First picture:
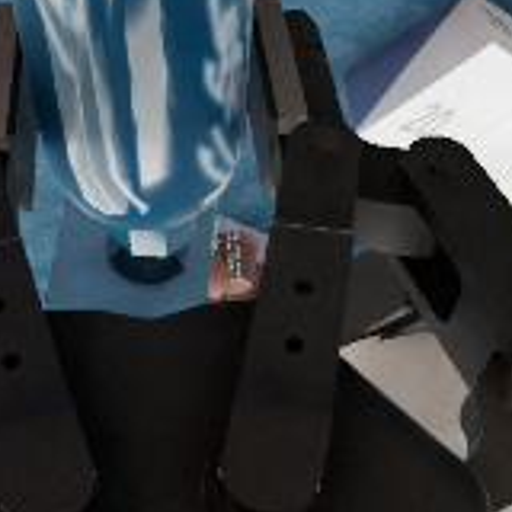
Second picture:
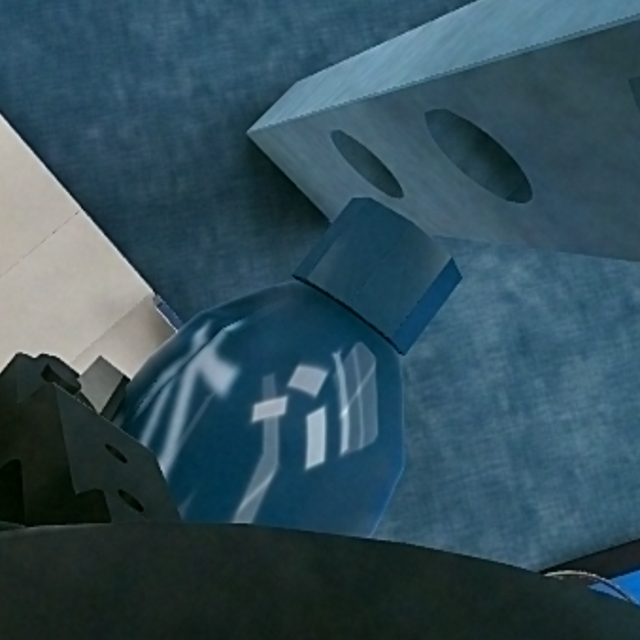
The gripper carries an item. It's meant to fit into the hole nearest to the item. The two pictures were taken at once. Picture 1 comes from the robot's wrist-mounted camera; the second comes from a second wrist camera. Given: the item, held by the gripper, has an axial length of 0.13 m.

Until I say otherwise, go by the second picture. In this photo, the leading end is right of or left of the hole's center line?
Right
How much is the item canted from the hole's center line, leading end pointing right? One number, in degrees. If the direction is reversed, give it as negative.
-6
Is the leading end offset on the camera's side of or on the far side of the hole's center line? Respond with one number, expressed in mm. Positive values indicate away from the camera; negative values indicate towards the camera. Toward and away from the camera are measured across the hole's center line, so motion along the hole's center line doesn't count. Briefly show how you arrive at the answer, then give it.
The second picture: leading end at (407, 236), hole at (476, 156)
The first picture: leading end at (153, 220), hole at (148, 246)
Let g be the gap along the axis, d the offset away from the second picture's camera, and s the offset to the right in the second picture
s ≈ 0.7 mm
In the second picture it looks 16.9 mm out along the axis: 0.95 g + 0.33 d = 16.9
In the first picture it looks 6.6 mm out along the axis: 0.5 g + 0.82 d - 0.26 s = 6.6
Solving: g = 18.9 mm, d = -3.3 mm
=> -3.3
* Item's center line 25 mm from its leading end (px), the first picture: (149, 162)
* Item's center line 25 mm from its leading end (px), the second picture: (314, 361)
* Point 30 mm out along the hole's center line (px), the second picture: (355, 284)
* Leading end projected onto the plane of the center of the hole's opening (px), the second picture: (484, 154)
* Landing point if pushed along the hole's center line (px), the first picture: (148, 257)
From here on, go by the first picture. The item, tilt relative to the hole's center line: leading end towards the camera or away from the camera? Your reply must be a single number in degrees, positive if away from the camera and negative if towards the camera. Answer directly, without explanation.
2
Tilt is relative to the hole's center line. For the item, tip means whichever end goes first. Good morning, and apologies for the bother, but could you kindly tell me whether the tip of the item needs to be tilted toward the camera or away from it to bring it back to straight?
Toward
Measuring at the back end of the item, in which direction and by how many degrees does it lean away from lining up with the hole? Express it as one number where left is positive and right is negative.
+6°
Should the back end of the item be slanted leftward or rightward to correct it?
It should be slanted rightward.
